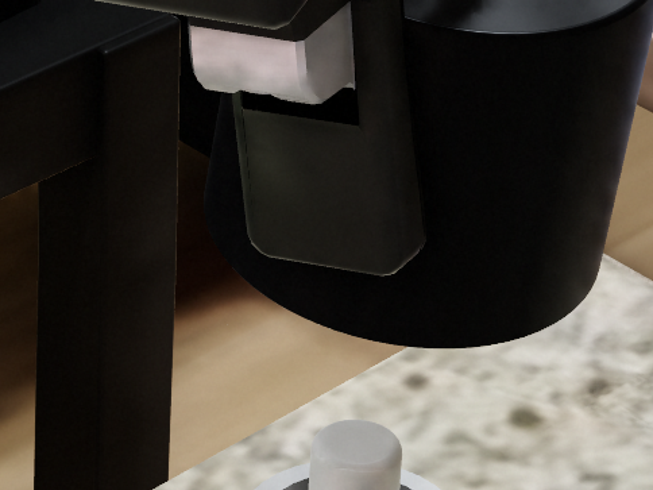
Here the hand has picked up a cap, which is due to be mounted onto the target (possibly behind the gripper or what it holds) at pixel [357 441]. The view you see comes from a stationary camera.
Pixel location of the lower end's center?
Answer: [402, 227]
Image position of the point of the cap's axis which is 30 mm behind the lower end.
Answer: [440, 32]
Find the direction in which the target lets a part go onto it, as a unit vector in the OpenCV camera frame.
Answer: [-0.03, 0.80, 0.60]
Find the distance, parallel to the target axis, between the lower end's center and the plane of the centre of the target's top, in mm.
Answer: 32 mm
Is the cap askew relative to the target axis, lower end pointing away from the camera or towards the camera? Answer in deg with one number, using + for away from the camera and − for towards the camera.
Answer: 1
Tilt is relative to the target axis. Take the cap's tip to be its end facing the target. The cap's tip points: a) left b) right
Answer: a
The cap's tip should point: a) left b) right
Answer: b
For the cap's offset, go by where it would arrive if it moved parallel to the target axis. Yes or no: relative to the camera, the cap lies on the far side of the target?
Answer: Yes
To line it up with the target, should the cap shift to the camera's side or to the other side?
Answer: the camera's side
